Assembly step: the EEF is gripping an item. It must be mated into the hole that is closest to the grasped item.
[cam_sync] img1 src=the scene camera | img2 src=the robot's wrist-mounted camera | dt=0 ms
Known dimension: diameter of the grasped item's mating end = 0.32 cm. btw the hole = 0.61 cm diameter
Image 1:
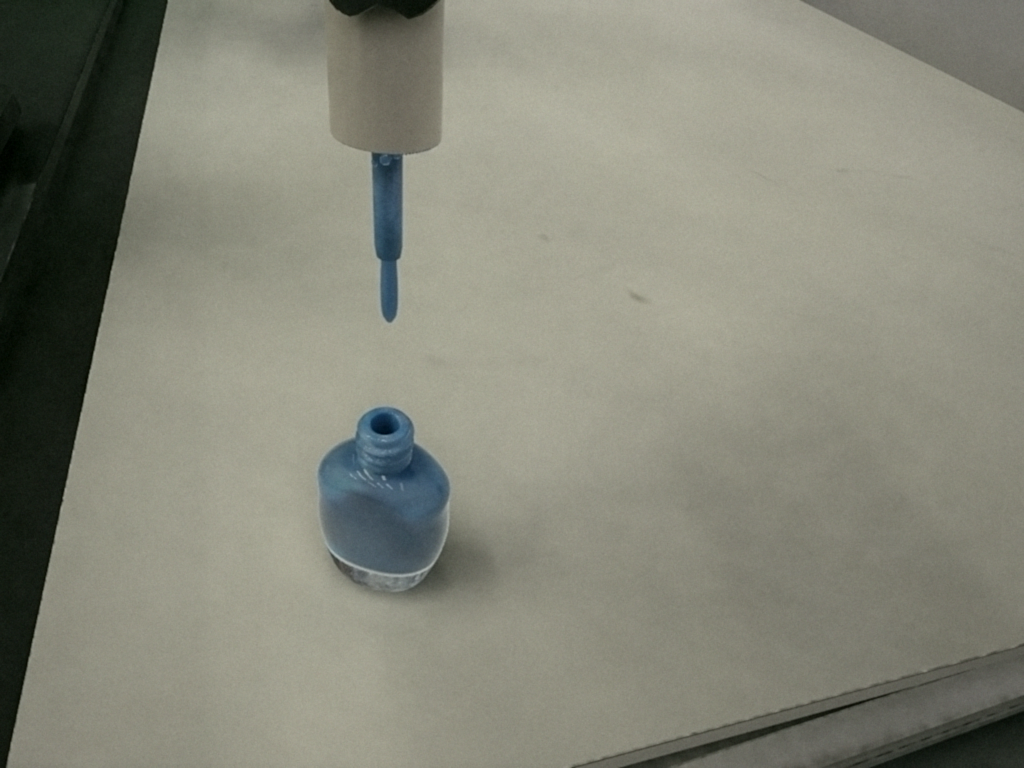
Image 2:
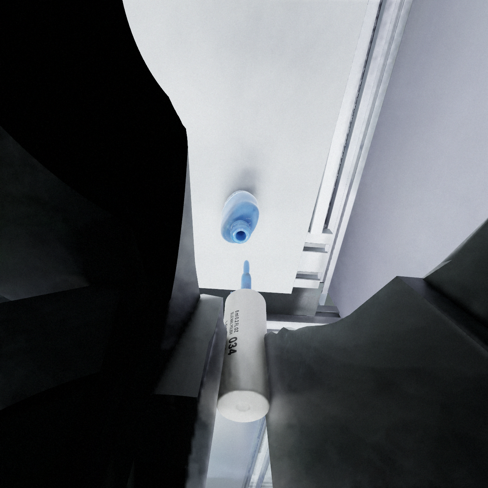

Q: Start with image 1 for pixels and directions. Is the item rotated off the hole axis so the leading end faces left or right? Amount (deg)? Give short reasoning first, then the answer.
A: Leading end at (389, 320)
30 mm back along its center line: (387, 161)
If it were straight, that would be at (392, 166)
The difference has a component of 5.1 px left
At about 6.61 px/mm, that's 5.1 / 6.61 = 0.8 mm
Its rear end leans asin(0.8 / 30) = 2° that way, so its leading end points right
=> right, 2 deg

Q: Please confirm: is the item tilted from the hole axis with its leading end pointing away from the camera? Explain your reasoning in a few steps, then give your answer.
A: Leading end at (389, 320)
30 mm back along its center line: (387, 161)
If it were straight, that would be at (392, 166)
The difference has a component of 5.2 px away from the camera
At about 2.93 px/mm, that's 5.2 / 2.93 = 1.8 mm
Its rear end leans asin(1.8 / 30) = 3° that way, so its leading end points towards the camera
=> no

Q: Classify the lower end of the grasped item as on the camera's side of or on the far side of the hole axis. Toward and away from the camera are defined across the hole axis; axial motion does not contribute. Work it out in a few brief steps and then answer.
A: Image 1: leading end at (389, 320), hole at (385, 423)
Image 2: leading end at (246, 261), hole at (240, 236)
Let g be the gap along the axis, d the offset away from image 1's camera, and s the offset to the right in image 1
s ≈ 0.6 mm
In image 1 it looks 18.9 mm out along the axis: 0.68 g + 0.73 d = 18.9
In image 2 it looks 1.9 mm across the axis (right is positive): -0.94 d + 0.34 s = 1.9
Solving: g = 29.7 mm, d = -1.8 mm
=> camera's side

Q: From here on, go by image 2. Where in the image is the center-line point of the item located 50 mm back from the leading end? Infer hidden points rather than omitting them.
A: (244, 333)

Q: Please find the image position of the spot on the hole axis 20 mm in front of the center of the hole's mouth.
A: (242, 252)

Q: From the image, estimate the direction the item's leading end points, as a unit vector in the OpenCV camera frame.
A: [0.02, -0.47, 0.88]

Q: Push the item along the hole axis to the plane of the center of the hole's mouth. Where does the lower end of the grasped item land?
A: (243, 235)

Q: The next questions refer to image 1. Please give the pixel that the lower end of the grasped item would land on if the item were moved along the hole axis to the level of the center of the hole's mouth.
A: (387, 429)
